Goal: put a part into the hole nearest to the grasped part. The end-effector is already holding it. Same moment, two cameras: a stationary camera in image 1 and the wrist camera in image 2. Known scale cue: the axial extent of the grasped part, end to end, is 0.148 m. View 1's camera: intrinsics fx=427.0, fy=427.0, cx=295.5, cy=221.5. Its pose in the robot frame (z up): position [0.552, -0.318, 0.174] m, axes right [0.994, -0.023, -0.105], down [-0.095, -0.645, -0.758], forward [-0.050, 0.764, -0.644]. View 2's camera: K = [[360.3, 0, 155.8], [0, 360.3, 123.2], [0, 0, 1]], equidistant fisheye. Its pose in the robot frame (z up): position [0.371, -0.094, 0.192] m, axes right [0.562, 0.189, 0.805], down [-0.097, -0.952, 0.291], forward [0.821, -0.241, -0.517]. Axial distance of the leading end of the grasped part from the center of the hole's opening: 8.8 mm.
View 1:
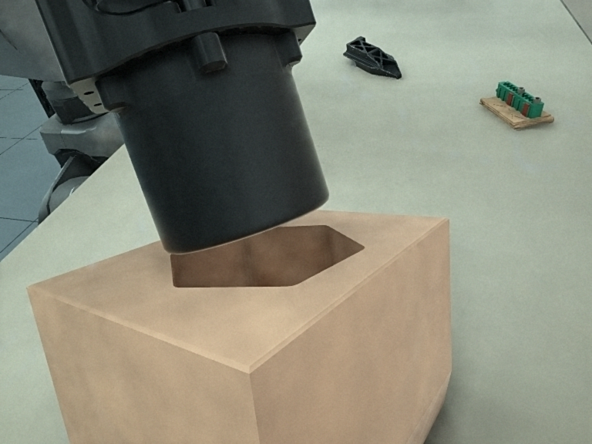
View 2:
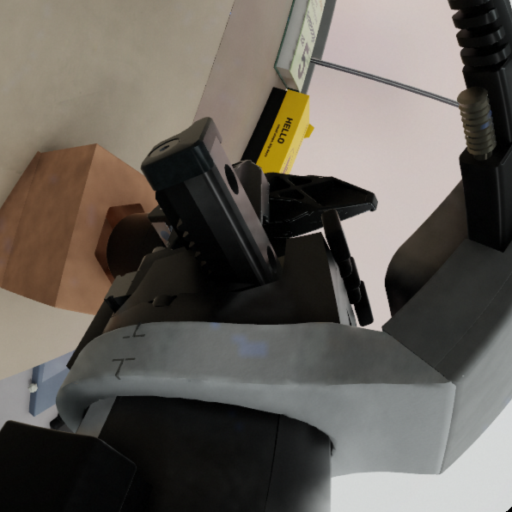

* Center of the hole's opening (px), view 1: (262, 251)
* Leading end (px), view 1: (250, 226)
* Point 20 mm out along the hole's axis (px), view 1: (254, 185)
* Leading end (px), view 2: (138, 252)
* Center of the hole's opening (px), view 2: (128, 245)
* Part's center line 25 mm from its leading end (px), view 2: (164, 253)
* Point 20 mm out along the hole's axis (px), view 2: (153, 247)
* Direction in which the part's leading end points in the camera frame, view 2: [-0.65, 0.23, 0.72]
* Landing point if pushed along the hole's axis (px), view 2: (127, 251)
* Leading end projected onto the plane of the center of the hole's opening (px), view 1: (254, 254)
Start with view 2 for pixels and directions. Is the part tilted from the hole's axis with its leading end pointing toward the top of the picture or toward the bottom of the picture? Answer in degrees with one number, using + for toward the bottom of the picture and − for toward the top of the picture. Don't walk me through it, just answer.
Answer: 0
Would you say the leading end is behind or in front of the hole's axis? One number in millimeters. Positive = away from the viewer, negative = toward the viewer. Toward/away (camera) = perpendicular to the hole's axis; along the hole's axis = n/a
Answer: -0.9
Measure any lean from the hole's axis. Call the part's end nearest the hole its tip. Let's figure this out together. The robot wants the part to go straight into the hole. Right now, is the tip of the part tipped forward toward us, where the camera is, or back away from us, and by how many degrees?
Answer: Back away from us, 13 degrees.
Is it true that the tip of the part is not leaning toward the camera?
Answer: Yes
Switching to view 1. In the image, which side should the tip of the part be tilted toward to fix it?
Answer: Left
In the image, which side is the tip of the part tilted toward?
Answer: Right
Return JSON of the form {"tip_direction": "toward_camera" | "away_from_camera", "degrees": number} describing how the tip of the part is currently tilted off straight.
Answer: {"tip_direction": "toward_camera", "degrees": 8}
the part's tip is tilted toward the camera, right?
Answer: yes
